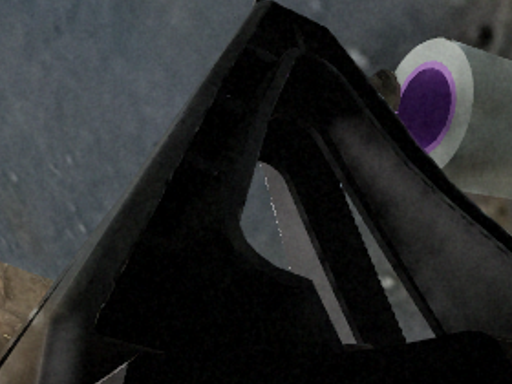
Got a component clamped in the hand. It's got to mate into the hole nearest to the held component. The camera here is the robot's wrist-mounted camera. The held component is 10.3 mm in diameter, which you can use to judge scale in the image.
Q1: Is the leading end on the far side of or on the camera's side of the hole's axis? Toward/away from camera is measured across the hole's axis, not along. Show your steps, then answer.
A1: Leading end at (388, 100), hole at (422, 108)
Gap along the axis ≈ 10.2 mm
Pushed straight in, it lands at (433, 112)
Its miss has a component of 11.0 px towards the camera
Scale that way ≈ 3.29 px/mm
Offset = 11.0 / 3.29 = 3.3 mm
=> Camera's side
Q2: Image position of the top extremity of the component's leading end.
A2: (395, 71)
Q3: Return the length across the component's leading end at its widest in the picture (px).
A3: 58 px
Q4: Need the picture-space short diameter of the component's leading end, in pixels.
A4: 33 px
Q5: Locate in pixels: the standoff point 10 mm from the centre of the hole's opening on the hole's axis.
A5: (379, 96)
